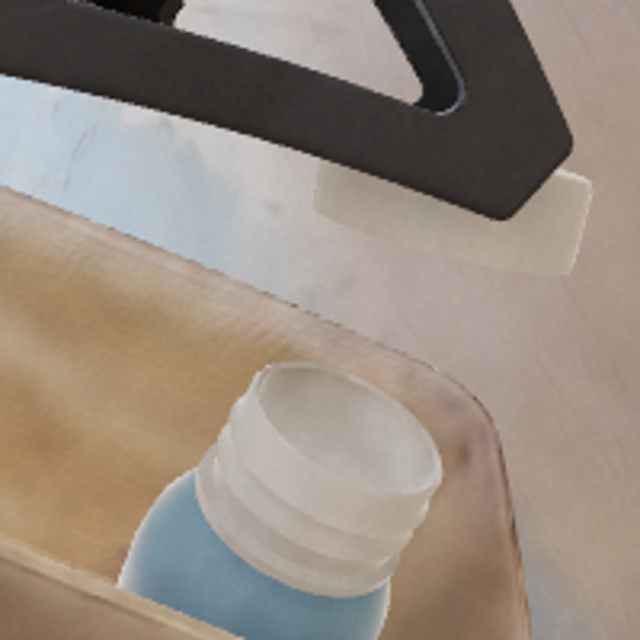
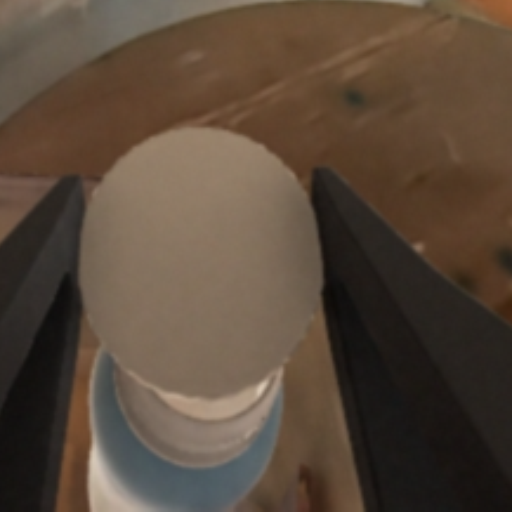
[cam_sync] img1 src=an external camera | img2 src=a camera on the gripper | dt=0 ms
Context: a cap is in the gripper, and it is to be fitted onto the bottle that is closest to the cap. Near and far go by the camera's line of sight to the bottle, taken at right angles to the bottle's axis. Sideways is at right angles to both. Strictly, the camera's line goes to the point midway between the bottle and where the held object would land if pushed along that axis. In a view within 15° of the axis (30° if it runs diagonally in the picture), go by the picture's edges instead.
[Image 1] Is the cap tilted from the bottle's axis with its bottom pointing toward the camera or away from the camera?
toward

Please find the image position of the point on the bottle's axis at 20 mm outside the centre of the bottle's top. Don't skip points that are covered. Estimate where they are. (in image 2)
(220, 290)

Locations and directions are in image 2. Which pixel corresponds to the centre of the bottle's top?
(206, 329)

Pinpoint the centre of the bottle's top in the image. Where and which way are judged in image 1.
(351, 423)

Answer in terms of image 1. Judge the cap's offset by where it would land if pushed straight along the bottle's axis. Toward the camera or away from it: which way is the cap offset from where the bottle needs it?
Away

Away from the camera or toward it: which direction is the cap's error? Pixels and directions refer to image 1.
Away from the camera.

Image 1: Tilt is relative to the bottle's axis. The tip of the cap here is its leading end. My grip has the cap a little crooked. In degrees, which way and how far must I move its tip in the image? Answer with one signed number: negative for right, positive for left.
15°

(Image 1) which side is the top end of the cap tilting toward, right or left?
left

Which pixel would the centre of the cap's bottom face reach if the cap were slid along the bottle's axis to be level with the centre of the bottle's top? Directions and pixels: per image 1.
(348, 403)

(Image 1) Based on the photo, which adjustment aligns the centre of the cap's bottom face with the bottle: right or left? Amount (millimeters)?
2.0 mm right

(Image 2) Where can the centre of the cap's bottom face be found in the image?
(200, 262)

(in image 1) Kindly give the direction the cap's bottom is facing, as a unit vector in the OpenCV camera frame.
[-0.15, 0.88, 0.45]

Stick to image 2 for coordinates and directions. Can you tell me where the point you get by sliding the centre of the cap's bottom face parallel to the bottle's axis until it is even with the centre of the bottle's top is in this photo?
(180, 333)

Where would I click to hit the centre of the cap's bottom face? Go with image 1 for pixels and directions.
(441, 233)
